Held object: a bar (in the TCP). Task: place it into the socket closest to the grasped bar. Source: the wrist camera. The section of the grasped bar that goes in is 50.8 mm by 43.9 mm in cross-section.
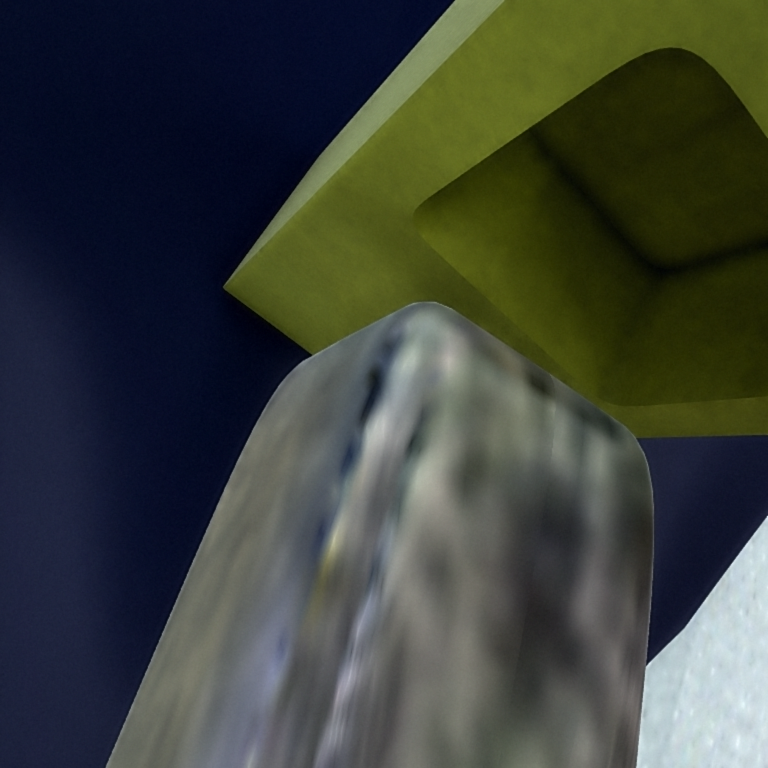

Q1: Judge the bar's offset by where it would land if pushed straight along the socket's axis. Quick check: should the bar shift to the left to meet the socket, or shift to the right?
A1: It should shift to the right.
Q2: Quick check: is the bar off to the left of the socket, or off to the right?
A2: It's off to the left.
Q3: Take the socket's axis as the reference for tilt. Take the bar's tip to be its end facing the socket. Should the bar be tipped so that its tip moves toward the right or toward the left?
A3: Its tip should move toward the right.
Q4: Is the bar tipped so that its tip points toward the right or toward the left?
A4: Its tip points toward the left.
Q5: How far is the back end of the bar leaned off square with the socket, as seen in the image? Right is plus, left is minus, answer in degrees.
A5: 10°
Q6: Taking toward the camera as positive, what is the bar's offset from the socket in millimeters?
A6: -16.9 mm
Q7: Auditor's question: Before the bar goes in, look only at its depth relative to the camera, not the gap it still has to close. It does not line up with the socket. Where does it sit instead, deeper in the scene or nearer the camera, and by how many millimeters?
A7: Deeper in the scene, 16.9 mm
